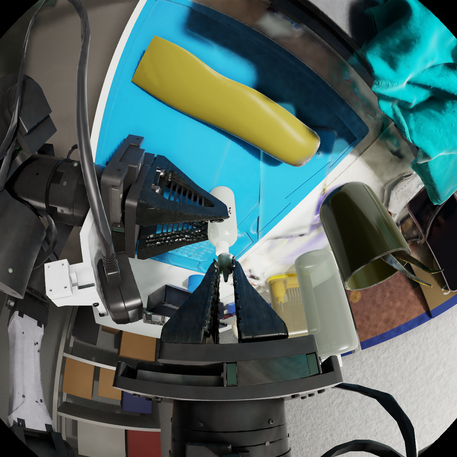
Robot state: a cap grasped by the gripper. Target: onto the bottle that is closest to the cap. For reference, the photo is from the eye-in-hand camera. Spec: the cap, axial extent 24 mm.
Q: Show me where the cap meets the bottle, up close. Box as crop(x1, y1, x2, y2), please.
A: crop(170, 220, 270, 320)
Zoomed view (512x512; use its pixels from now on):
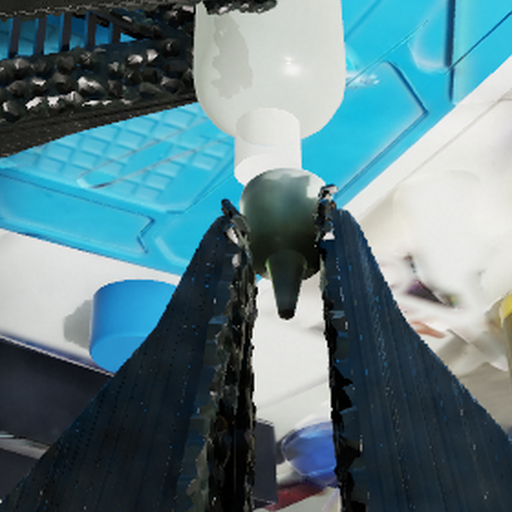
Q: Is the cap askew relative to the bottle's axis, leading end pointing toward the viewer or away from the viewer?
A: Away
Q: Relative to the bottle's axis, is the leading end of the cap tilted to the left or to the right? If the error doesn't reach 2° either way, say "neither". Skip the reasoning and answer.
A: neither
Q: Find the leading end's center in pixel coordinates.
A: [286, 201]
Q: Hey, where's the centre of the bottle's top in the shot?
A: [268, 172]
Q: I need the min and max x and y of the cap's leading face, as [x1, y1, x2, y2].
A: [240, 167, 332, 234]
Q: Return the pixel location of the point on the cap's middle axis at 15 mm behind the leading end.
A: [286, 269]
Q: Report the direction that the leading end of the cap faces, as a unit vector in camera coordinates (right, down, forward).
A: [-0.02, -0.56, 0.83]
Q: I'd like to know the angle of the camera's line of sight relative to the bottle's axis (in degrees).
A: 55.8
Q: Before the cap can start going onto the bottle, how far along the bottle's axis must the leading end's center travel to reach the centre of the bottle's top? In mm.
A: 5.3 mm
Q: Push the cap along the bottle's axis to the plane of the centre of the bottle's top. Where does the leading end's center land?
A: [285, 174]
